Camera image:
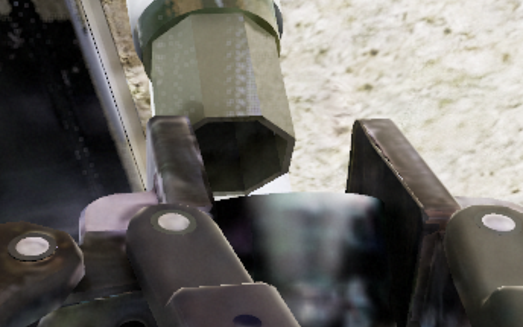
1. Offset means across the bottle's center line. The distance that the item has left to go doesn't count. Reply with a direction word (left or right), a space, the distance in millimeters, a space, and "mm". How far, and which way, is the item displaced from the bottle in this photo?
right 8.5 mm

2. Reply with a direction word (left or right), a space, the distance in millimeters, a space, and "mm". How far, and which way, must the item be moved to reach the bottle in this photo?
left 8.5 mm

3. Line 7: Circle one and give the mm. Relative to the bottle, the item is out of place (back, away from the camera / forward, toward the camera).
Forward, toward the camera, 8.5 mm

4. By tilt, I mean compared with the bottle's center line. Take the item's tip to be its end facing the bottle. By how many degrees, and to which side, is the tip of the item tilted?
6.7° to the right

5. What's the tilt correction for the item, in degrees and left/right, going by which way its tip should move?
6.7° left

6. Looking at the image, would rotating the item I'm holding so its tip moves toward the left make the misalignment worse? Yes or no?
No

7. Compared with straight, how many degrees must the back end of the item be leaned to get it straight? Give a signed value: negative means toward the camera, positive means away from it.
-23.4°
